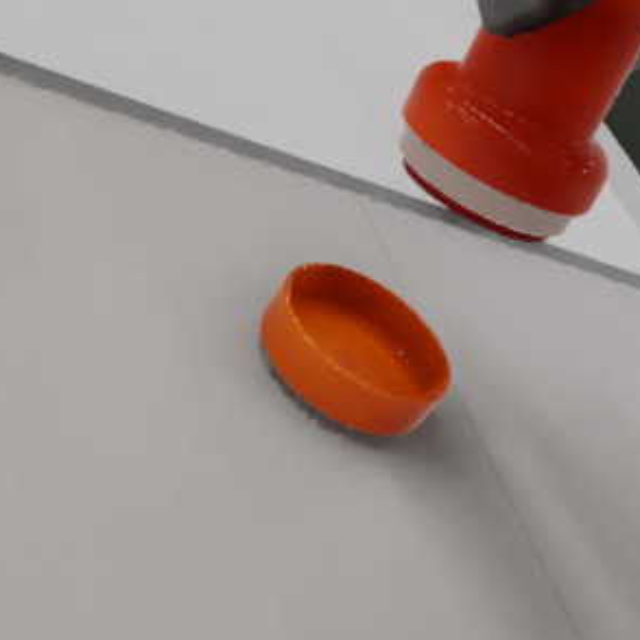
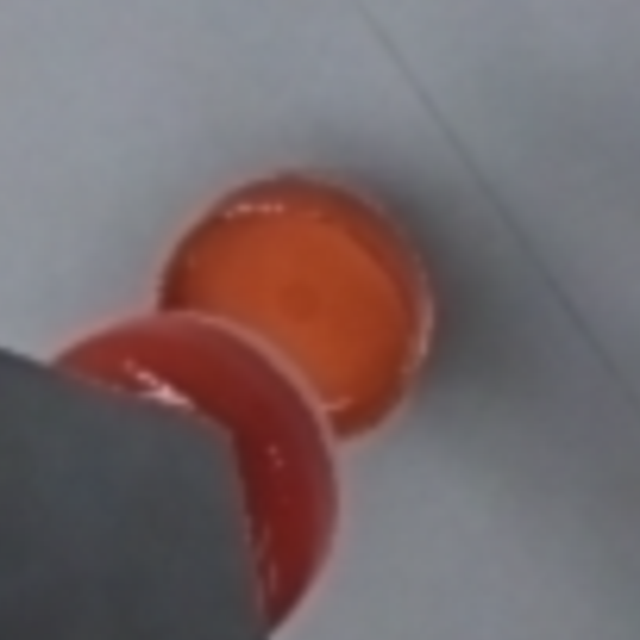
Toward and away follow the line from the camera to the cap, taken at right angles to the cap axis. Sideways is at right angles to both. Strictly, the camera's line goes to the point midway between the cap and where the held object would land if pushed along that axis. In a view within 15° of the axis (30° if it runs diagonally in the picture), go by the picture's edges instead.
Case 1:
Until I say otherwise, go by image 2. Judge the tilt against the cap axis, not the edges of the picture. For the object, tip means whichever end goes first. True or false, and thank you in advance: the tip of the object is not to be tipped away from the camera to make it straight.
True

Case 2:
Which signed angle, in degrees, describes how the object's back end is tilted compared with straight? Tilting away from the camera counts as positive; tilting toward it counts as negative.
-2°

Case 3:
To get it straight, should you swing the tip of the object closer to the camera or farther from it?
closer

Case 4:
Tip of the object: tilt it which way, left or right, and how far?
10° to the left

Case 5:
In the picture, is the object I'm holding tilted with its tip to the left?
No

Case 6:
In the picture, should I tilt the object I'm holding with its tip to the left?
Yes

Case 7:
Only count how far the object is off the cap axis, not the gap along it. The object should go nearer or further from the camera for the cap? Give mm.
Further, 2.0 mm.
